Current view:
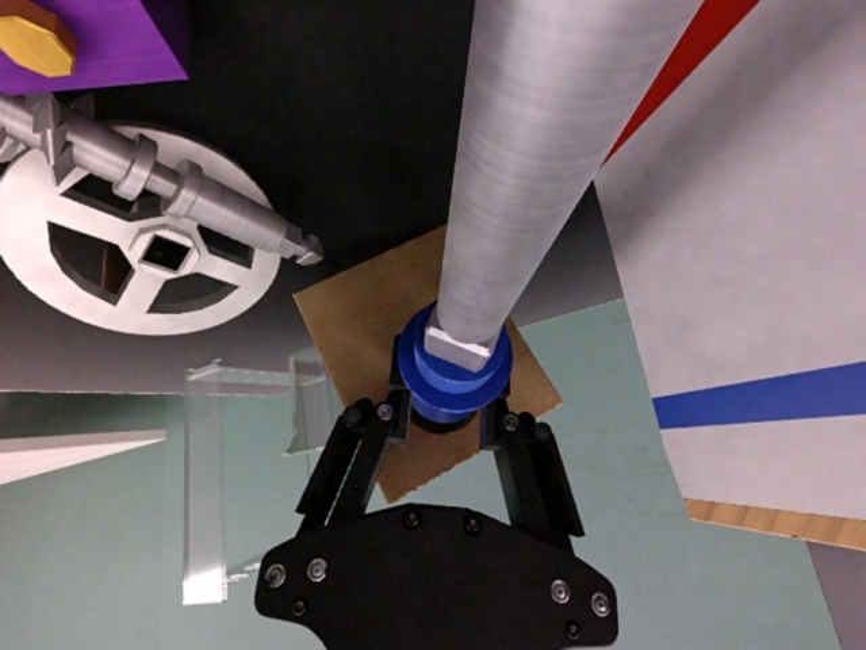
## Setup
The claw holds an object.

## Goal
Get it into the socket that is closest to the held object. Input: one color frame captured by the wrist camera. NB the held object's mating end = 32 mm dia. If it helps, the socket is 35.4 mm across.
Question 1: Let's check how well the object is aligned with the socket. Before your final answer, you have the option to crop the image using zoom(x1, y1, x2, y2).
zoom(340, 210, 590, 460)
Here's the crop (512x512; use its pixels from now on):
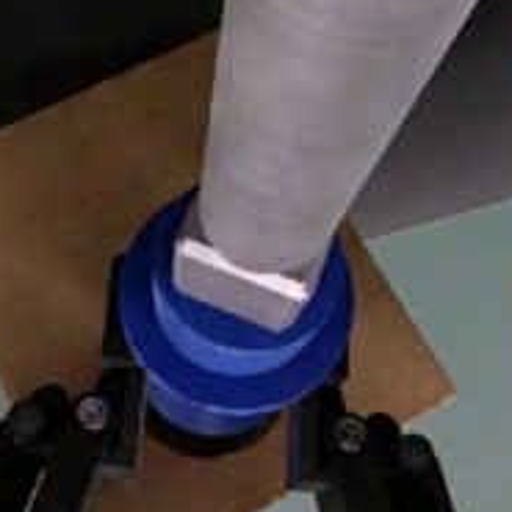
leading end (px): (215, 354)
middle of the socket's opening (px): (207, 371)
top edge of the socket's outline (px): (207, 289)
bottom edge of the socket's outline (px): (208, 458)
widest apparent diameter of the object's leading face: 159 px
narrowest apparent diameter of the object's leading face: 155 px
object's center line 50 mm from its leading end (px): (240, 281)
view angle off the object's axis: 12.0 deg
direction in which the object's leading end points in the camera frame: [-0.04, 0.35, 0.93]
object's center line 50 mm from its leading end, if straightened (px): (235, 303)
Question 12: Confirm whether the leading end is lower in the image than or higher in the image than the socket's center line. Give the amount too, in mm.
higher, 2.6 mm
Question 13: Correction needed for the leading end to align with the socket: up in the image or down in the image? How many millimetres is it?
down, 2.6 mm
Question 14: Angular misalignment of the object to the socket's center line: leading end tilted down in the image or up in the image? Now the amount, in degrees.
down, 3.5 deg
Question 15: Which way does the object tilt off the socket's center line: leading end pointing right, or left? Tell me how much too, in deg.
left, 0.9 deg
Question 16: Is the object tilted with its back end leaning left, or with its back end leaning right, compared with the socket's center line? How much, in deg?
right, 0.9 deg
